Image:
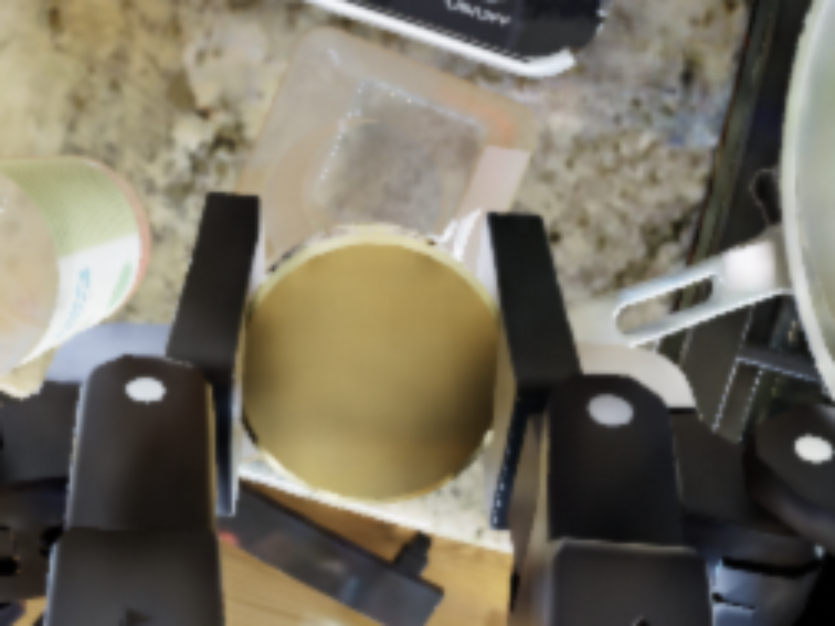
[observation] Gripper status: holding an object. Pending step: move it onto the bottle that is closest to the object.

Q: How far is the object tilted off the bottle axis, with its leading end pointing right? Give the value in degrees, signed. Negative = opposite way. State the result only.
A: -4.6
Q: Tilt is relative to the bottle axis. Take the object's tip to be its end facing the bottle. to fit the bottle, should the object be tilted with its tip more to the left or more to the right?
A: right
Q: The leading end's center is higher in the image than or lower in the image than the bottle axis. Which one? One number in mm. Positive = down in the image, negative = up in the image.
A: +16.0
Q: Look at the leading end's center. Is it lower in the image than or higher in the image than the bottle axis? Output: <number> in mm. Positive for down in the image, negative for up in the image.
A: +16.0
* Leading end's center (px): (368, 346)
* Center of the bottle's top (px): (356, 210)
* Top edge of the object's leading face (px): (368, 222)
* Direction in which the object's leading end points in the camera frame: [-0.01, 0.08, 1.00]
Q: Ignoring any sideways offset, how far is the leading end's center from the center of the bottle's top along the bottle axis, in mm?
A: Unclear when looking along the axis: about 7 to 22 mm. A side view would settle it.
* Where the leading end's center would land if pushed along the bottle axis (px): (373, 327)
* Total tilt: 4.6°
